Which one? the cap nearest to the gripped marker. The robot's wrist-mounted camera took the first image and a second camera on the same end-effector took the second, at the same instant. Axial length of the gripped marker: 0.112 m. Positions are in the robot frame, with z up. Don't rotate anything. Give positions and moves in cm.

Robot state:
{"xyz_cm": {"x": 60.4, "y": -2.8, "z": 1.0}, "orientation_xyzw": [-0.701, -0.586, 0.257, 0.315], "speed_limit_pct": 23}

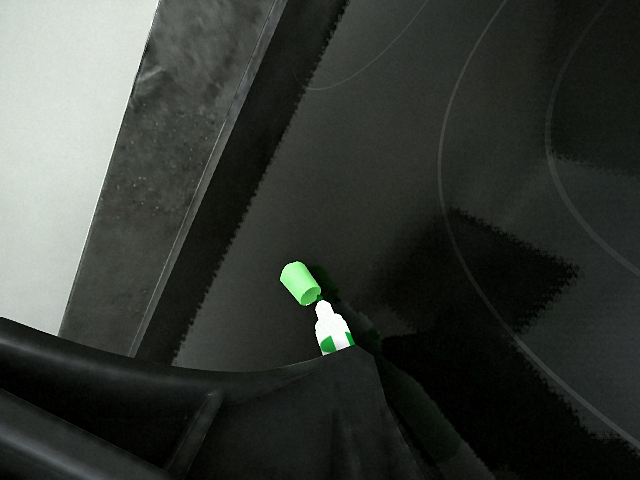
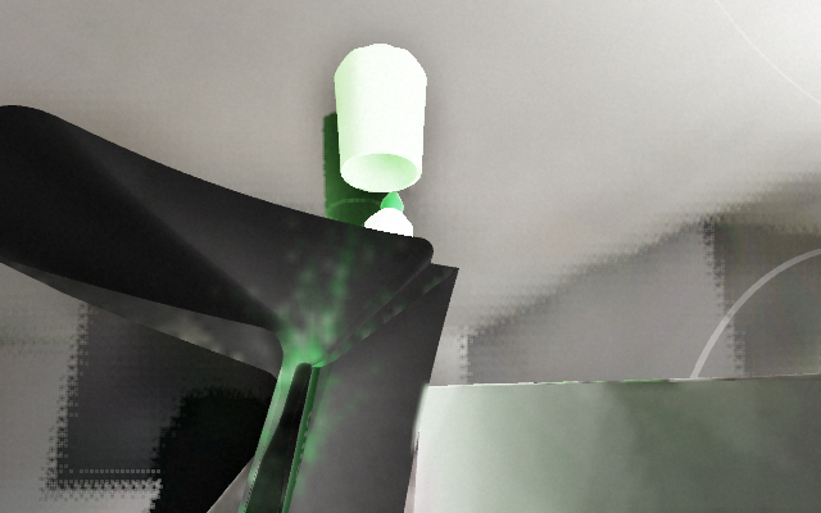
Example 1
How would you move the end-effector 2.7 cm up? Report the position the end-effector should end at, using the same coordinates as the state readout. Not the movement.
{"x": 60.4, "y": -2.8, "z": 3.7}
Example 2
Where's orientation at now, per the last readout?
[-0.701, -0.586, 0.257, 0.315]
